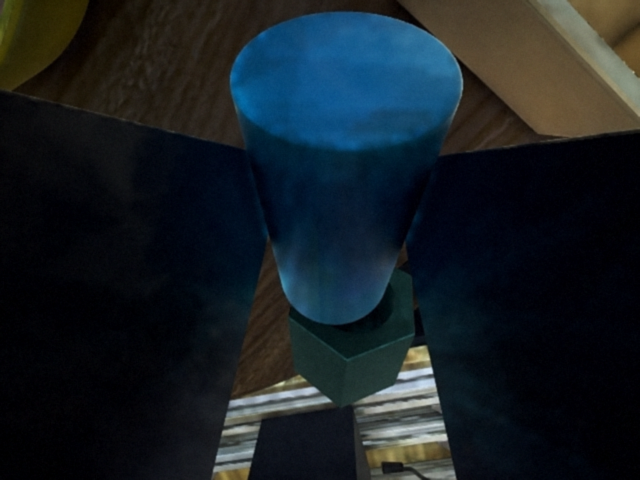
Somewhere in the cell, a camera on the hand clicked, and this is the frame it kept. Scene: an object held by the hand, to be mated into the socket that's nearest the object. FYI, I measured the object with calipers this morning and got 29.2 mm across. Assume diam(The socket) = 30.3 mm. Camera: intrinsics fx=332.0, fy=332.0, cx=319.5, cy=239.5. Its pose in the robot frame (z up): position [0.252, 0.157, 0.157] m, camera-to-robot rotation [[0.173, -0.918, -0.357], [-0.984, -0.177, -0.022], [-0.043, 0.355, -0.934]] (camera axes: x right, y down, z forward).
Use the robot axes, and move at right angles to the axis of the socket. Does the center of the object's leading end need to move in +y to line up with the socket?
no
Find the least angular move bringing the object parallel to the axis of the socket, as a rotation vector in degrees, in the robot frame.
[-2, 13, 0]
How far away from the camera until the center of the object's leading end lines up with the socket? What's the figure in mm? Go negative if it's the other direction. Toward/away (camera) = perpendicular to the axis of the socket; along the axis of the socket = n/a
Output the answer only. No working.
13
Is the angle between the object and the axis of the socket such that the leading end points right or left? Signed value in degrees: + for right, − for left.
-0.8
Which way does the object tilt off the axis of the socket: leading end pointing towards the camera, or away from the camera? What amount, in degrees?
12.8° away
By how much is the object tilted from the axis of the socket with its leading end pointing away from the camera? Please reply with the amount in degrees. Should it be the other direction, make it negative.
12.8
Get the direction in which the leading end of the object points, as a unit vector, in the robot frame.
[-0.78, -0.12, -0.61]
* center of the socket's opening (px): [353, 295]
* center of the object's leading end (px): [333, 273]
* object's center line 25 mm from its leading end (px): [336, 223]
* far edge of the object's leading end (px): [338, 230]
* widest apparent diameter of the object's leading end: 105 px
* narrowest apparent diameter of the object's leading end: 95 px
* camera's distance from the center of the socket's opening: 12.4 cm
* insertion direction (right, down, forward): [0.00, 0.70, 0.71]
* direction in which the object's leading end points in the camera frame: [0.01, 0.52, 0.85]
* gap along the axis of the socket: 28 mm
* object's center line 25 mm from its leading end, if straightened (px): [337, 204]
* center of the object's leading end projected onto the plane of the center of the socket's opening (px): [331, 325]
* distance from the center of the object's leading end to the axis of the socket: 15 mm
